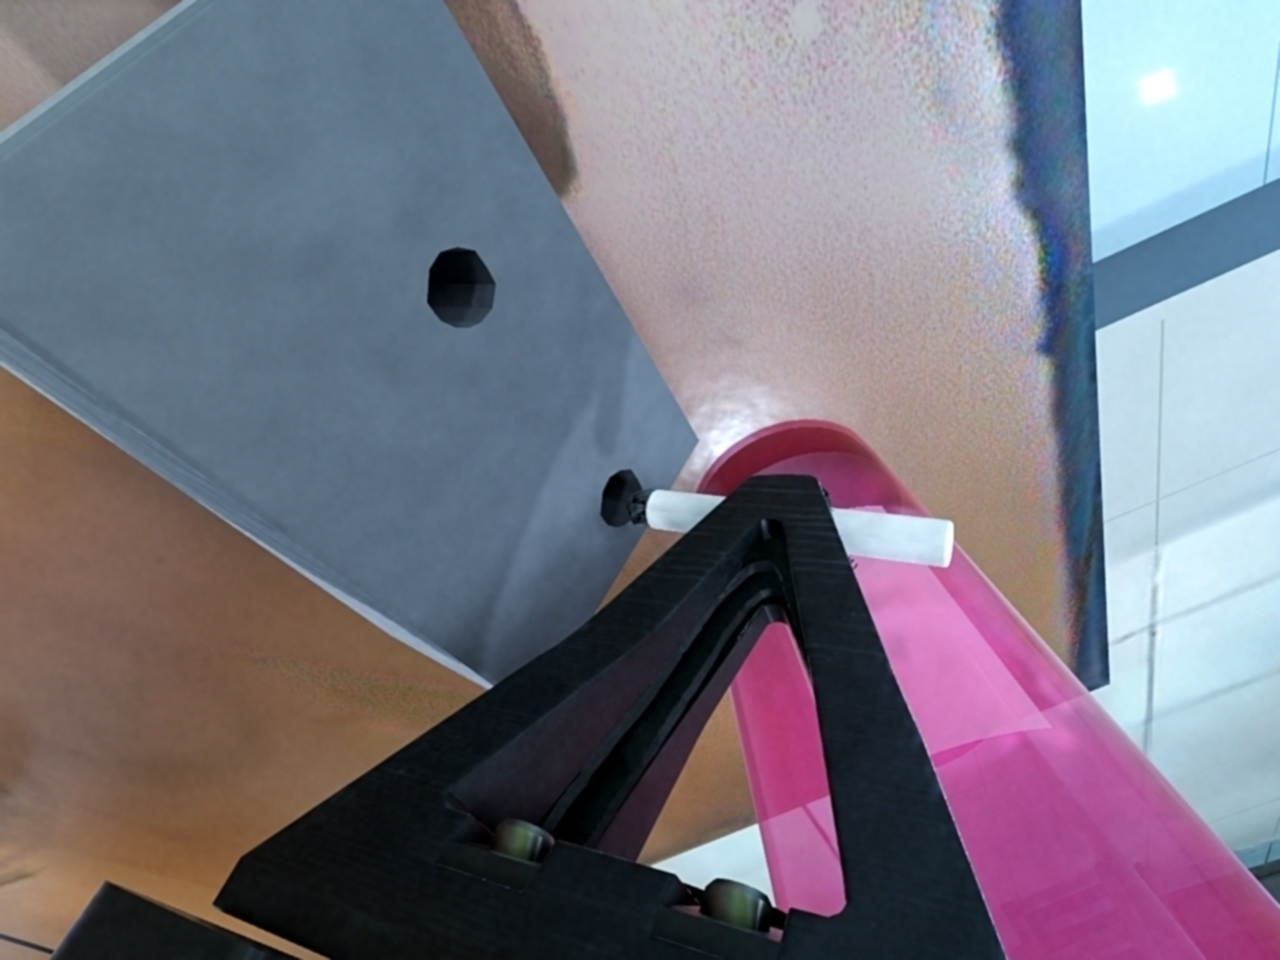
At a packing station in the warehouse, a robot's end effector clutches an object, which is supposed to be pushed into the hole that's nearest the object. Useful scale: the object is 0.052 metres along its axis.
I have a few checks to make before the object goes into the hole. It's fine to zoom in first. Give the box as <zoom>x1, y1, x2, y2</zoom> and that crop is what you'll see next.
<zoom>470, 360, 720, 610</zoom>
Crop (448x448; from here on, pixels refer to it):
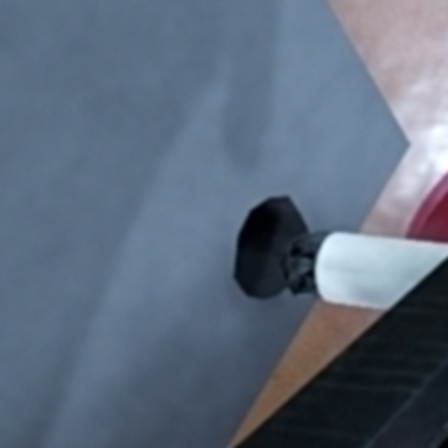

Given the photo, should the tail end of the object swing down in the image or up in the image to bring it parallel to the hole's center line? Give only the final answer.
down

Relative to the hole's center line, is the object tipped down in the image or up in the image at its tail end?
up

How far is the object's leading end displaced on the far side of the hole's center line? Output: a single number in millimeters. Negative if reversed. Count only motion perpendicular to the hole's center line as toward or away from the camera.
-5.1

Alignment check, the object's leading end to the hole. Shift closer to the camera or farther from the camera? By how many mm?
5.1 mm farther

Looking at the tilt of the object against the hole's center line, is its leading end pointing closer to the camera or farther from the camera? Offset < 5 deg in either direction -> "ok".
closer

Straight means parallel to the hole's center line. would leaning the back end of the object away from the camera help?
no

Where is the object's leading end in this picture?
(281, 259)

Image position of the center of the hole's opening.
(272, 250)

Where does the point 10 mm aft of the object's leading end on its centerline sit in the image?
(374, 270)

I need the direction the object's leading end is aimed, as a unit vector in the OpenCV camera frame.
[-0.88, -0.09, 0.47]

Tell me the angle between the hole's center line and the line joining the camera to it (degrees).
50

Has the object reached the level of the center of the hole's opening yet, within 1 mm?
no

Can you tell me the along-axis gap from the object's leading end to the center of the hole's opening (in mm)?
5.8

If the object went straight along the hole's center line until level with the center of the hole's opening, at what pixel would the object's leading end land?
(238, 248)
